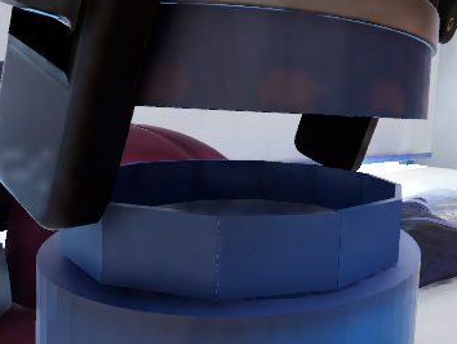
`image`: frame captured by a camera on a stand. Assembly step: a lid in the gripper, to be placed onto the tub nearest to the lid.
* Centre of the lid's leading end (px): [254, 111]
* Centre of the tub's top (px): [249, 176]
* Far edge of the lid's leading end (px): [253, 111]
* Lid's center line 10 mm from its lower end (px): [255, 64]
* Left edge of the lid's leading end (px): [69, 102]
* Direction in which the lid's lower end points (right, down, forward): [-0.05, 1.00, 0.08]
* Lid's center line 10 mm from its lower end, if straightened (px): [255, 65]
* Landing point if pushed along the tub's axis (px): [251, 174]

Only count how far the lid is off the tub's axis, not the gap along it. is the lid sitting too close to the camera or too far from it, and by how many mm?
too far from the camera, 3 mm

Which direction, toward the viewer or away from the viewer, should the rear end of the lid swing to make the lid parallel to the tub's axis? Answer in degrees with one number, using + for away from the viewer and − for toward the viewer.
0
